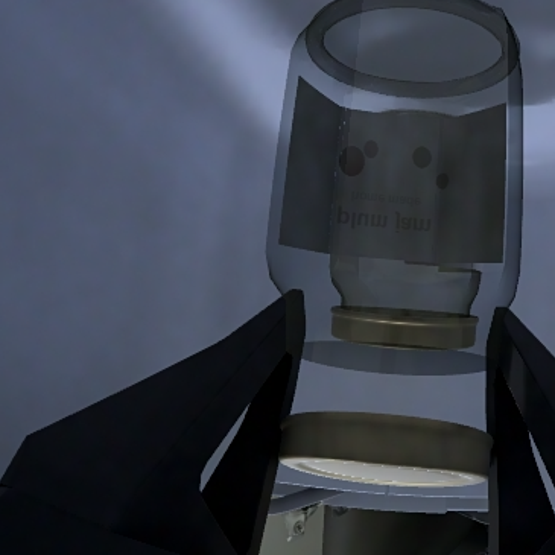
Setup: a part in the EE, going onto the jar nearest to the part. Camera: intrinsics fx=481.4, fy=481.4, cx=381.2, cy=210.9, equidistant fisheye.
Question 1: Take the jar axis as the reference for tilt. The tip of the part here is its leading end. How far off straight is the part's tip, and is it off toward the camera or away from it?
28°, away from the camera

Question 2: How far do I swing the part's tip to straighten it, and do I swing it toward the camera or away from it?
28°, toward the camera

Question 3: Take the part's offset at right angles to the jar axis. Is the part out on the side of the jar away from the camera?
Yes
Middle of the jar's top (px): (391, 355)
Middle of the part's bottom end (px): (386, 436)
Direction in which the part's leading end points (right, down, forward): [0.09, -0.79, 0.60]
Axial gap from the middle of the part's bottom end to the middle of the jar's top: 21 mm
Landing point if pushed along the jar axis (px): (393, 346)
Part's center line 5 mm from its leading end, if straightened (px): (385, 456)
